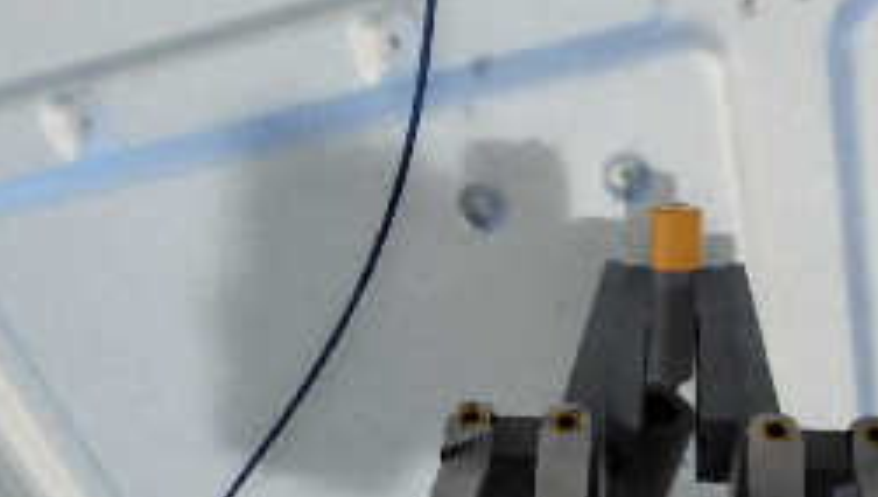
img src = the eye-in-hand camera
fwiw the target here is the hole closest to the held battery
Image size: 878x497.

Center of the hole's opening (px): [651, 405]
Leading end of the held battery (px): [670, 378]
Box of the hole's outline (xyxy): [623, 389, 680, 423]
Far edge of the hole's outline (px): [656, 392]
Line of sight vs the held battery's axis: 68 degrees
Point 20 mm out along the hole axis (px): [673, 343]
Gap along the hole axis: 4.6 mm
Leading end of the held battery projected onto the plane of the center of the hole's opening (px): [665, 391]
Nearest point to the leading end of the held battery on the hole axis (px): [656, 392]
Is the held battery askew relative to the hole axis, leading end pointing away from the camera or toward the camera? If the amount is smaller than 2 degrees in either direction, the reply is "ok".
Toward
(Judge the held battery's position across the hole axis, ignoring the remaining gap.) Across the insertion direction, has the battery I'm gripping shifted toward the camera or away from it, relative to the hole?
It has shifted away from the camera.
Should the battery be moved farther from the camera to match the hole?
No
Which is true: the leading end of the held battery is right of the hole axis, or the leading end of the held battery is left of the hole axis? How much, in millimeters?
2.3 mm right
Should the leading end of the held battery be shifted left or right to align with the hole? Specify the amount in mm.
2.3 mm left
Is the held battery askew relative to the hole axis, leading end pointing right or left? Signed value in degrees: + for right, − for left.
16
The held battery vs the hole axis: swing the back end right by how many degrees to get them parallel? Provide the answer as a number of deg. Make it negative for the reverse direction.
16
